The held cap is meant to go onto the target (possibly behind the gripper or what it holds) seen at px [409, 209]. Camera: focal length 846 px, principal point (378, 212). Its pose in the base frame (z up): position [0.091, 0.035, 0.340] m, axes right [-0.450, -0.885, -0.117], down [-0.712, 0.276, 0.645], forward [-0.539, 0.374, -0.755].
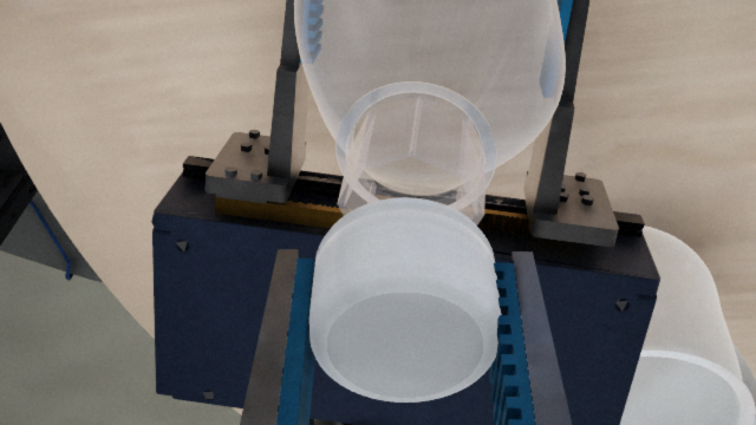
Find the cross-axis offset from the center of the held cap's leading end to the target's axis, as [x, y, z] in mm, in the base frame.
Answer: [5.1, -2.8, 0.0]

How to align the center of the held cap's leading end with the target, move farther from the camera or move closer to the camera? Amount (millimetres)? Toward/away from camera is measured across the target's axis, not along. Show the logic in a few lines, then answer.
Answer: Leading end at (404, 259), target at (409, 209)
Gap along the axis ≈ 7.4 mm
Pushed straight on, it lands at (408, 233)
Its miss has a component of 23.1 px farther from the camera
Scale that way ≈ 3.95 px/mm
Offset = 23.1 / 3.95 = 5.8 mm
Final answer: Closer, 5.8 mm

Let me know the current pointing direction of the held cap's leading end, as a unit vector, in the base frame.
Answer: [0.02, 0.09, -1.00]

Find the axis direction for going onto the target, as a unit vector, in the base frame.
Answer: [0.00, 0.00, -1.00]

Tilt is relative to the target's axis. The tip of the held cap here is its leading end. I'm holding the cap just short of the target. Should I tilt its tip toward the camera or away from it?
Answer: Toward the camera.

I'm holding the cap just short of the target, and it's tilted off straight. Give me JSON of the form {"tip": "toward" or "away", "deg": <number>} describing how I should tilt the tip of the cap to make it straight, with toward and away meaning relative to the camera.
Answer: {"tip": "toward", "deg": 2}
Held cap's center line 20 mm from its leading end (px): (404, 340)
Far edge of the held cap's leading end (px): (396, 318)
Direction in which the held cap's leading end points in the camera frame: [0.02, -0.63, 0.77]
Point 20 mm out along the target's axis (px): (399, 285)
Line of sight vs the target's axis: 40°
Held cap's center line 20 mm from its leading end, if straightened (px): (393, 341)
